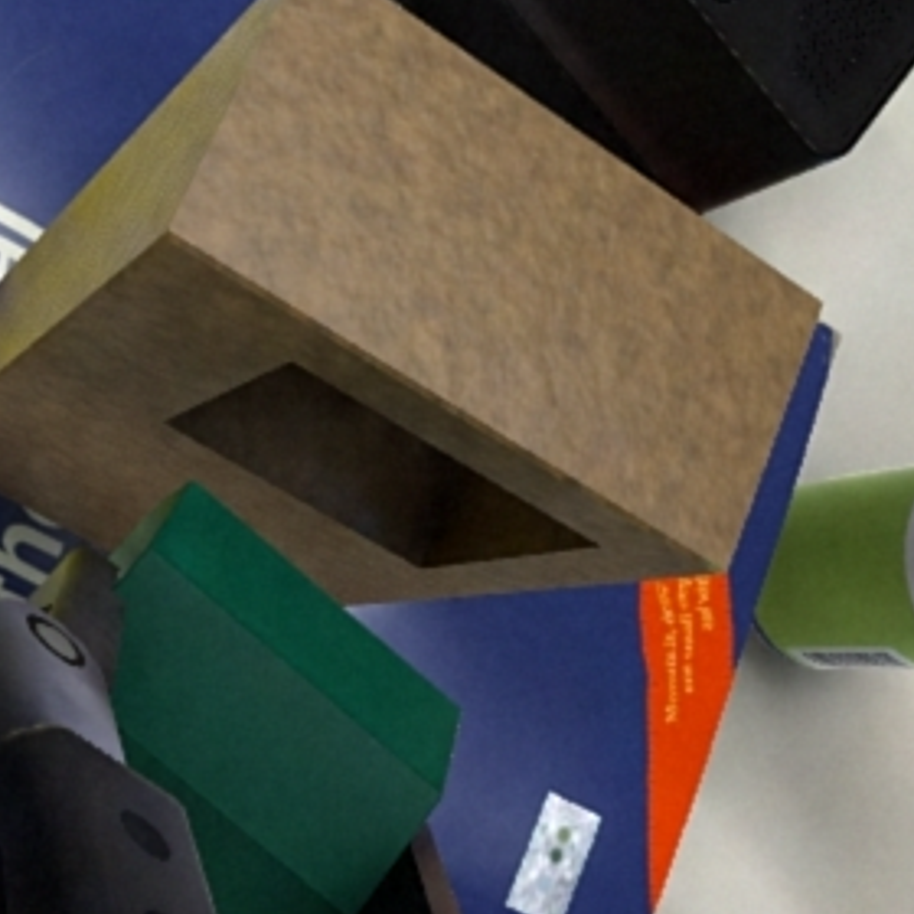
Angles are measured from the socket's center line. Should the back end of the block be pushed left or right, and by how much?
Right, 14°
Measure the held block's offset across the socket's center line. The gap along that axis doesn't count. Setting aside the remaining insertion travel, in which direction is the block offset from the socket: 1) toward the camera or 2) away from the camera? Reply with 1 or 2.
1
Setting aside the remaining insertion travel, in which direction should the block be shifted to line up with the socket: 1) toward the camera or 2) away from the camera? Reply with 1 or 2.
2
